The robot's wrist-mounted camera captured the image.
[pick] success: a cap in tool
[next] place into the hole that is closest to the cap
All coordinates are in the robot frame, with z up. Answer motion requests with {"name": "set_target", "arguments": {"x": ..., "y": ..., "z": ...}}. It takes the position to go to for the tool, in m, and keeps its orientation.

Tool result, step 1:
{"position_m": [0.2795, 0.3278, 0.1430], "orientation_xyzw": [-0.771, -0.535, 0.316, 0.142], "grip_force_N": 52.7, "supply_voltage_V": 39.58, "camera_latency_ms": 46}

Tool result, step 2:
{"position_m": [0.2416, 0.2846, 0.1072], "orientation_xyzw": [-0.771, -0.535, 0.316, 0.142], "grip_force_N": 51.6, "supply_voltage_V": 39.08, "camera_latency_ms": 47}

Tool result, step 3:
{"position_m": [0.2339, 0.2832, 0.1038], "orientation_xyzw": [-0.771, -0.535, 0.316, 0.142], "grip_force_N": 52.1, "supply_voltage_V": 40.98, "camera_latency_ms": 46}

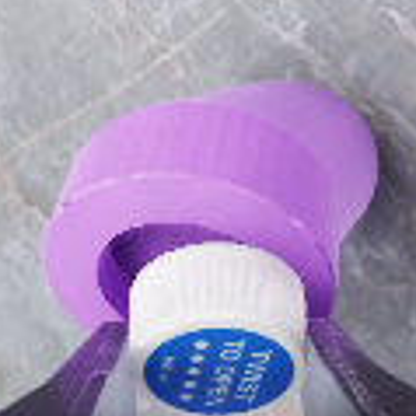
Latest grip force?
52.1 N
